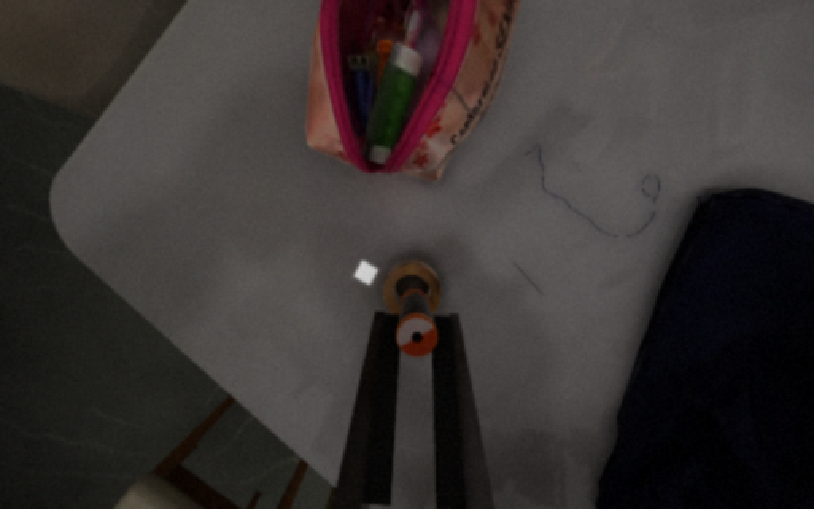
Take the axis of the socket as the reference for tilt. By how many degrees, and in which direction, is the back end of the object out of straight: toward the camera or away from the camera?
6°, toward the camera
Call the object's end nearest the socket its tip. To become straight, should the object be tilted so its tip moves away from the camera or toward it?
It should be tilted so its tip moves toward the camera.
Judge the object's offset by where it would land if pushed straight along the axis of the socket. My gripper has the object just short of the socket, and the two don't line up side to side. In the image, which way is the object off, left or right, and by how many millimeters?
Right, 2 mm
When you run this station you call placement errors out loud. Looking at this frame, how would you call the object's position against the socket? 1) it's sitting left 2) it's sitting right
2
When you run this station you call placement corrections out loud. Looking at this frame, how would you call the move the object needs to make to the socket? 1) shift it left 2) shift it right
1
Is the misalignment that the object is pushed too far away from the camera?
No
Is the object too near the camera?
Yes
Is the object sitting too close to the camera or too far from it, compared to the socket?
Too close
